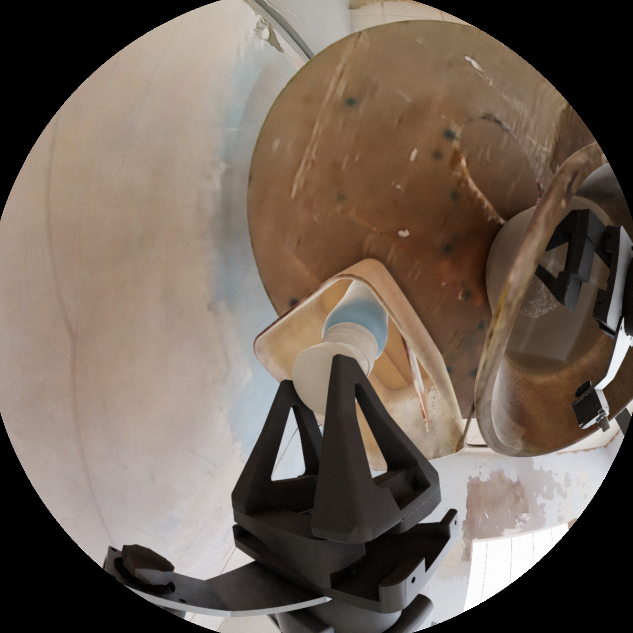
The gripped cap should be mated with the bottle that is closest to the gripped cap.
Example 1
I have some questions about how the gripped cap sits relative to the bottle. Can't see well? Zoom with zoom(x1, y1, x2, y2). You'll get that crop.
zoom(270, 310, 400, 440)
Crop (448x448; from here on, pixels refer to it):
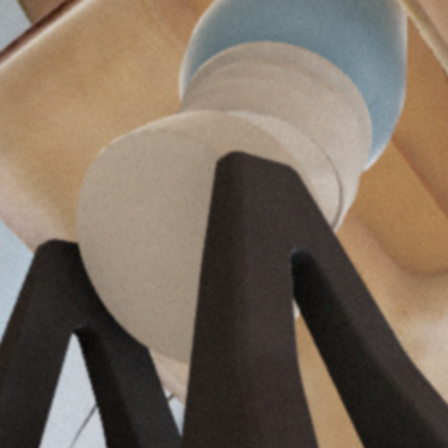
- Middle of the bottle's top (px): [250, 190]
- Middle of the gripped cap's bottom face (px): [218, 225]
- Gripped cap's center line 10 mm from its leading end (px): [185, 246]
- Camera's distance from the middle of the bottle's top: 14.0 cm
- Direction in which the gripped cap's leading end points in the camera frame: [0.58, -0.13, 0.80]
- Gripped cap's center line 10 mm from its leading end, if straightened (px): [200, 264]
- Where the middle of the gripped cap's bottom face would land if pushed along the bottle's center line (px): [232, 194]

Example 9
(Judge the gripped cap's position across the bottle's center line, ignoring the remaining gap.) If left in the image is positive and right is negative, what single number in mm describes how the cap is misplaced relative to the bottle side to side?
+2.8 mm

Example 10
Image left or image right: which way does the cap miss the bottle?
Image left

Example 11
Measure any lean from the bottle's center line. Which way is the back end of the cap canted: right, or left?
It's canted left.

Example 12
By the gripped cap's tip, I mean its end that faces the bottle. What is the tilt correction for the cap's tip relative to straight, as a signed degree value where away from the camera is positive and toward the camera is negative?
-10°

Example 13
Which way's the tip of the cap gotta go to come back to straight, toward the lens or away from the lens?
Toward

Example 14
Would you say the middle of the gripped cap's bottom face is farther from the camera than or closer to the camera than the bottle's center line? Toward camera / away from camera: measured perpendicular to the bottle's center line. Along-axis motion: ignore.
Farther
